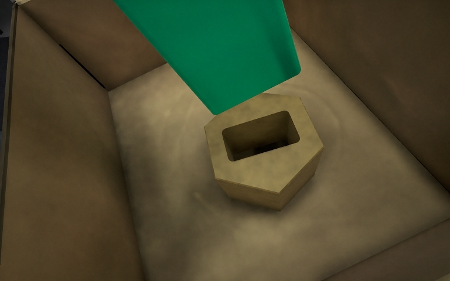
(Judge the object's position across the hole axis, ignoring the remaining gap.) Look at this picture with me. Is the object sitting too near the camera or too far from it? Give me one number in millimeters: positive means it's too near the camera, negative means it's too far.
-3.9 mm
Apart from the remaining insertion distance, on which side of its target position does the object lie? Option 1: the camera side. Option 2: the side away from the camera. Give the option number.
2
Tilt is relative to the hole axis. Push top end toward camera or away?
toward
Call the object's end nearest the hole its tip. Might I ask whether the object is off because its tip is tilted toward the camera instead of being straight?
Yes
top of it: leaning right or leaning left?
left
